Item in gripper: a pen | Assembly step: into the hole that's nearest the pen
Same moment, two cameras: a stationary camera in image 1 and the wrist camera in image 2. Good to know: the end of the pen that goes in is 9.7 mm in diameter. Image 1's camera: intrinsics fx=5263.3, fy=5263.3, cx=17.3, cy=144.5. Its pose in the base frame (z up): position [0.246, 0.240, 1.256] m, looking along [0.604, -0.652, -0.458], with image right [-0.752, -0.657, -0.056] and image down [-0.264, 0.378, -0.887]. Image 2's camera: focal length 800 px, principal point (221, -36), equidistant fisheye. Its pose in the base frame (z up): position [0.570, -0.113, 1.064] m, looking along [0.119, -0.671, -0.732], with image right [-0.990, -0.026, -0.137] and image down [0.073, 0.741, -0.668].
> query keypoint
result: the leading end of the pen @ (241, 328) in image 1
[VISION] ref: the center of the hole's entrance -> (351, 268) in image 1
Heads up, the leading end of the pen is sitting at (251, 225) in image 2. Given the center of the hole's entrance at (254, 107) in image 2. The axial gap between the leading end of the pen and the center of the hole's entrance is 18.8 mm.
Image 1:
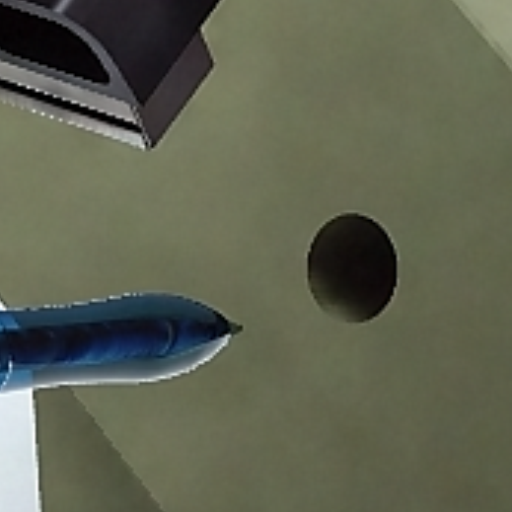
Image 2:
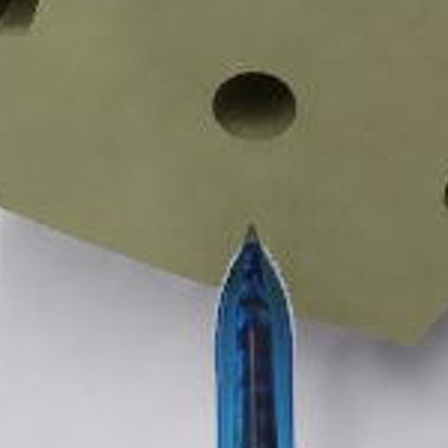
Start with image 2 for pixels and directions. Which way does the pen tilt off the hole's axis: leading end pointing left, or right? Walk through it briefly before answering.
Leading end at (251, 225)
30 mm back along its center line: (255, 407)
If it were straight, that would be at (239, 405)
The difference has a component of 15.6 px right
At about 9.18 px/mm, that's 15.6 / 9.18 = 1.7 mm
Its back end leans asin(1.7 / 30) = 3° that way, so its leading end points left
So: left
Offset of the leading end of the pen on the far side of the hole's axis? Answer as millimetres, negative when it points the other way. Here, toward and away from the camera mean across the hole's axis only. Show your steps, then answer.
Image 2: leading end at (251, 225), hole at (254, 107)
Image 1: leading end at (241, 328), hole at (351, 268)
Let g be the gap along the axis, d the offset away from image 2's camera, and s the offset to the right in image 2
s ≈ 0.6 mm
In image 2 it looks 16.3 mm out along the axis: 0.57 g + 0.82 d = 16.3
In image 1 it looks 6.4 mm across the axis (down is positive): 0.9 d + 0.43 s = 6.4
Solving: g = 18.8 mm, d = 6.8 mm
So: 6.8
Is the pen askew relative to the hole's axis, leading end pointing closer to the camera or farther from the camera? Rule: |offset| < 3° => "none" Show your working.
If it were straight, the pen would be seen about 43° from end-on
It's seen about 44° from end-on
Its back end leans 44 - 43 = 1° farther from the camera, so its leading end points closer to the camera
So: none
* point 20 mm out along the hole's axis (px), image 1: (250, 271)
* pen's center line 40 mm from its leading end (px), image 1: (37, 347)
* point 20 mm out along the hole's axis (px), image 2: (248, 193)
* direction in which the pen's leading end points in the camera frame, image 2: [0.01, -0.42, 0.91]
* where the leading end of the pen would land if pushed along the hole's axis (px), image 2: (256, 143)
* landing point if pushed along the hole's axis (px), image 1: (336, 324)
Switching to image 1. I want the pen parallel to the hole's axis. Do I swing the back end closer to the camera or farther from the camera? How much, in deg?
farther, 3°
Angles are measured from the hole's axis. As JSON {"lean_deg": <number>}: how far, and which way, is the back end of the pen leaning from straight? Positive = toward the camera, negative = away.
{"lean_deg": 3}
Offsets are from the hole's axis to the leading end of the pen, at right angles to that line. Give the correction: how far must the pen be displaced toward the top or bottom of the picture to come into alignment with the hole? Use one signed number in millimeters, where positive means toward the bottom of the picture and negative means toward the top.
-6.4 mm
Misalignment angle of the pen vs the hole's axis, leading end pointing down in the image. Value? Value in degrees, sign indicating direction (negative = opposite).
-2
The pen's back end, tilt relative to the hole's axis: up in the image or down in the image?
down
